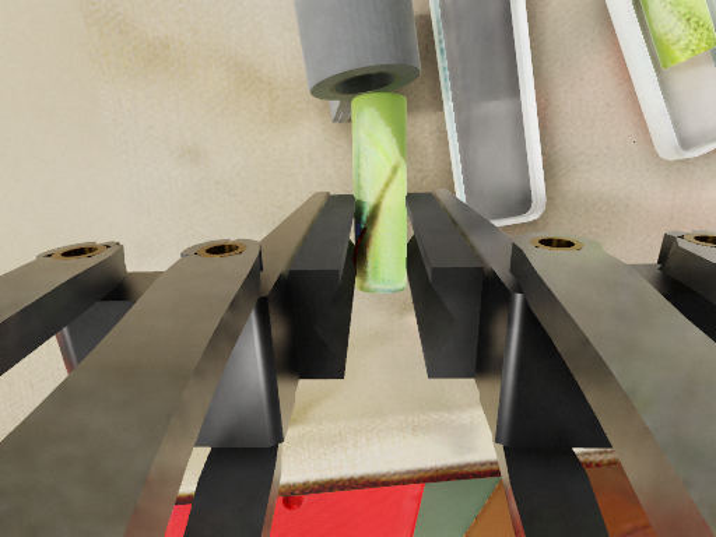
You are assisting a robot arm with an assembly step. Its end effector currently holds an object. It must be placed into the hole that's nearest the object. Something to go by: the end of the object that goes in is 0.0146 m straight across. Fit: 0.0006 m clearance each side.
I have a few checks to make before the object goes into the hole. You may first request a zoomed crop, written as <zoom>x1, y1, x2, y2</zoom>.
<zoom>230, 0, 510, 280</zoom>
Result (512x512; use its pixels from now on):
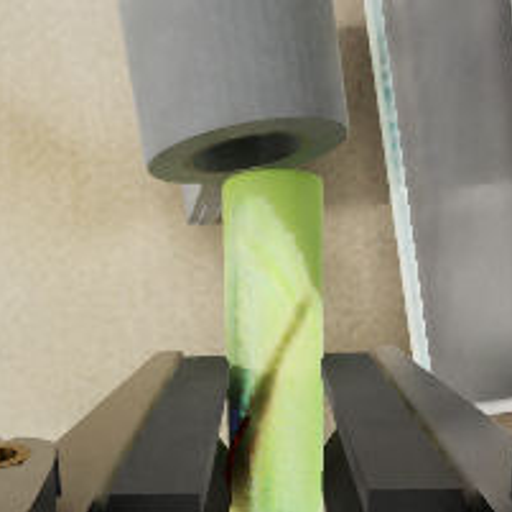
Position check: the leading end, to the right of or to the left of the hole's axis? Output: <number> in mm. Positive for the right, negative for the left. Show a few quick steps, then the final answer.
Leading end at [272, 180], hole at [247, 154]
Gap along the axis ≈ 3.0 mm
Pushed straight in, it lands at [269, 158]
Its miss has a component of 21.3 px to the right
Scale that way ≈ 7.0 px/mm
Offset = 21.3 / 7.0 = 3.0 mm
Final answer: +3.0
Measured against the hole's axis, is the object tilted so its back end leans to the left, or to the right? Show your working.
Leading end at [272, 180]
30 mm back along its center line: [275, 387]
If it were straight, that would be at [302, 384]
The difference has a component of 27.9 px to the left
At about 6.55 px/mm, that's 27.9 / 6.55 = 4.3 mm
Its back end leans asin(4.3 / 30) = 8° that way, so its leading end points to the right
Final answer: Left
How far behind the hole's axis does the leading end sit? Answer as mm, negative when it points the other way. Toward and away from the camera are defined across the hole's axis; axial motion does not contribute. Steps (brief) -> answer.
Leading end at [272, 180], hole at [247, 154]
Gap along the axis ≈ 3.0 mm
Pushed straight in, it lands at [269, 158]
Its miss has a component of 8.9 px away from the viewer
Scale that way ≈ 1.86 px/mm
Offset = 8.9 / 1.86 = 4.8 mm
Final answer: +4.8
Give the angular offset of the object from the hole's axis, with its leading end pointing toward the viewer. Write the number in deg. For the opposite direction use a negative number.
-1
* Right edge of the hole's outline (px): [303, 143]
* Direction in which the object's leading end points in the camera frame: [-0.02, -0.99, -0.15]
